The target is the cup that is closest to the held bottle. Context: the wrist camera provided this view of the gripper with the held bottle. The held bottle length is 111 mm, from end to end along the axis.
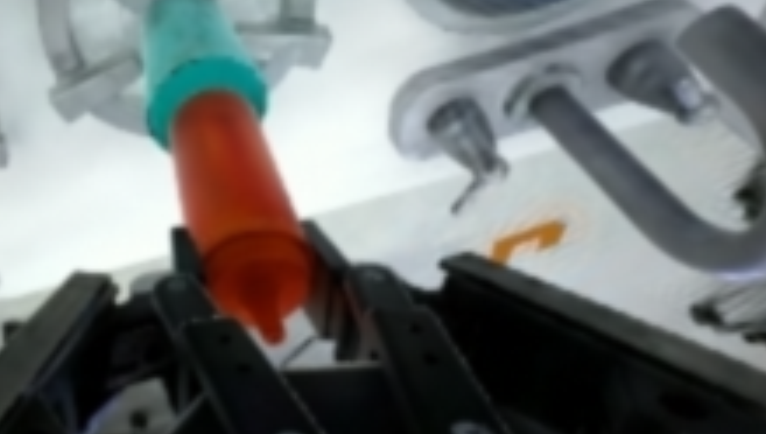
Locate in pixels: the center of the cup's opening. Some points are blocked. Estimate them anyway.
(207, 113)
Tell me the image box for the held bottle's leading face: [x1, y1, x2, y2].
[168, 86, 257, 169]
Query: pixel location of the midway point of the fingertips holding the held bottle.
(239, 250)
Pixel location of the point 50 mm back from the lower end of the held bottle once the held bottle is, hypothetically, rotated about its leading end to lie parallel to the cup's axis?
(239, 222)
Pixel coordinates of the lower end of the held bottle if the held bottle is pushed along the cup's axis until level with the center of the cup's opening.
(210, 124)
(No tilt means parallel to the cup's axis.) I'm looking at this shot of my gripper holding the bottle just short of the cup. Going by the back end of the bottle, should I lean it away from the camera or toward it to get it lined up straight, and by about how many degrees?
Away from the camera, 12°
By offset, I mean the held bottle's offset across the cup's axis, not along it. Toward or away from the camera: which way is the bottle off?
Away from the camera
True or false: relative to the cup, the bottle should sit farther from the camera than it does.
False
